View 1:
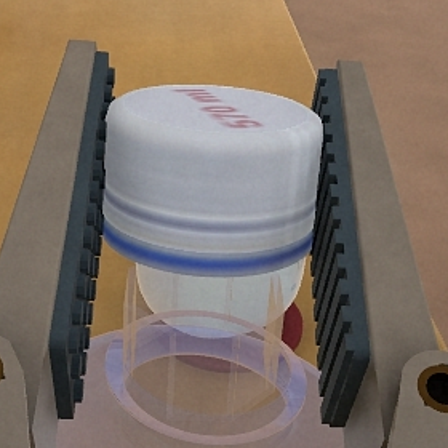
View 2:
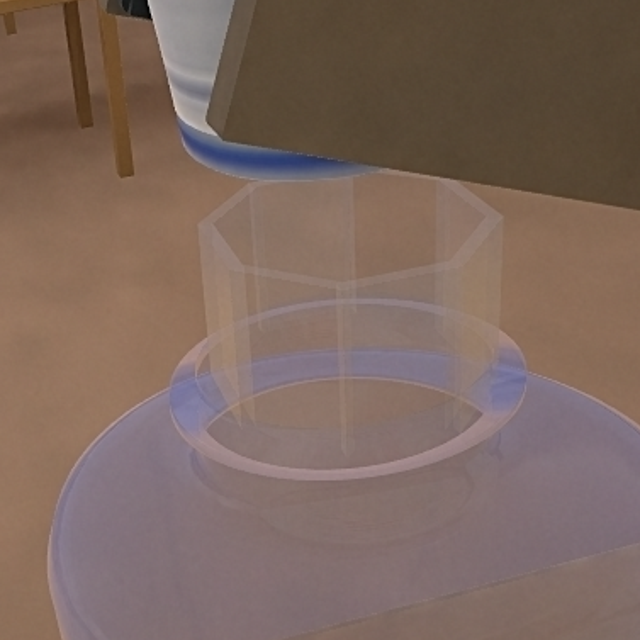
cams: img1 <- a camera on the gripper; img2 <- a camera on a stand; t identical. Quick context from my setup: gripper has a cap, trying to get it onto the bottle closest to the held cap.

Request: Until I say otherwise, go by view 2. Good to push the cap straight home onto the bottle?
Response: No. Tilt the cap's top 9 degrees right and 3 degrees away from the camera, pivoting on its bottom. Shift the cap 1.9 mm left. Then slide it straight on.
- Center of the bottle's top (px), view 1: (203, 288)
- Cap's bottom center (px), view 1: (208, 233)
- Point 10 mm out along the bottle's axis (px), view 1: (207, 238)
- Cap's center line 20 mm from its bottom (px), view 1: (216, 112)
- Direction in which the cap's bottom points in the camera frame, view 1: [-0.09, 0.94, 0.34]
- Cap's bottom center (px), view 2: (363, 95)
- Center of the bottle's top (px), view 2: (345, 220)
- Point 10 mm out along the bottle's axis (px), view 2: (342, 122)
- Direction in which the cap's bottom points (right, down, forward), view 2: [0.29, 0.85, 0.44]
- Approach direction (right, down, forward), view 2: [0.14, 0.89, 0.44]
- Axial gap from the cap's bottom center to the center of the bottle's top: 12.2 mm
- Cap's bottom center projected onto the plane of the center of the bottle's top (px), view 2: (365, 216)
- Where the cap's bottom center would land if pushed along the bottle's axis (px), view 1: (204, 295)

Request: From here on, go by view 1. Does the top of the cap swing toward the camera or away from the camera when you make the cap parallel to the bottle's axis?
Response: Toward

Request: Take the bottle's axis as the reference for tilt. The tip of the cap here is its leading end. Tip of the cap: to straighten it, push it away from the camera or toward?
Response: Away
